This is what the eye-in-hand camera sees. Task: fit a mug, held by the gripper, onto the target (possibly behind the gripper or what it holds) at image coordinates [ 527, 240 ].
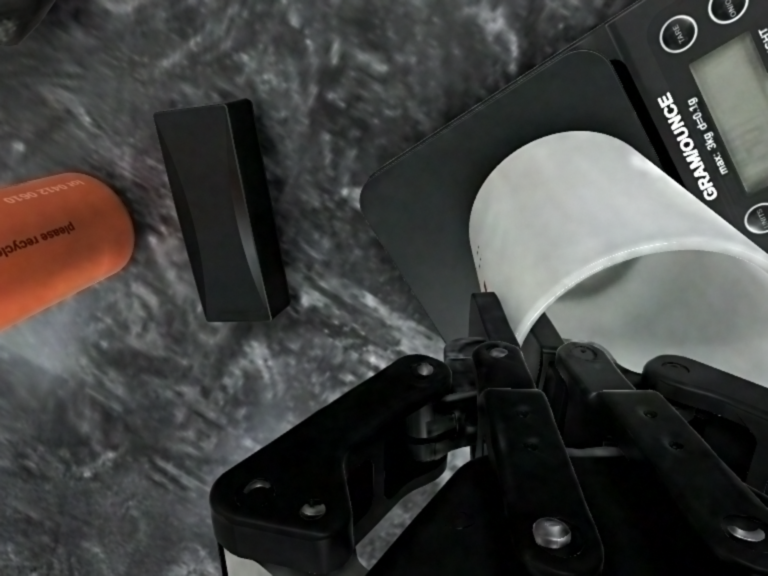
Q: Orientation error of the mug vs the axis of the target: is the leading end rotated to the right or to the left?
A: Left
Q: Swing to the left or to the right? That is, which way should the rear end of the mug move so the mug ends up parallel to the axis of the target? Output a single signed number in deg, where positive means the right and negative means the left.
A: -8
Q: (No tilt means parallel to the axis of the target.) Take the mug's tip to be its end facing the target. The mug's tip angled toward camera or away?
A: toward
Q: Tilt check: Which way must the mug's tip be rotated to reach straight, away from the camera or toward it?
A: The tip must be rotated 13° away from the camera.
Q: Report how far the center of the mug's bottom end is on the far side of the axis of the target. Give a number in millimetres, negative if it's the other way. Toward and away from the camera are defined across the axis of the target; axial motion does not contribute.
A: -10
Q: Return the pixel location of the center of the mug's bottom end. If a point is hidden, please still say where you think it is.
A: (560, 221)
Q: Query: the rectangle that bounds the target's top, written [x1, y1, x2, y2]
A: [346, 31, 725, 393]
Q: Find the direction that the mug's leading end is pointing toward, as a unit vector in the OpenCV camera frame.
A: [0.02, -0.54, 0.84]
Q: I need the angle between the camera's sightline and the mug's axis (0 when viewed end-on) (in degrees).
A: 30°
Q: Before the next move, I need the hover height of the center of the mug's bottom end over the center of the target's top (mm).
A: 15 mm
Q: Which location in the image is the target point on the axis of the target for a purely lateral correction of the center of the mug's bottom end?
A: (528, 249)
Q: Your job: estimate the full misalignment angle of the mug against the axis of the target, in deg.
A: 15°
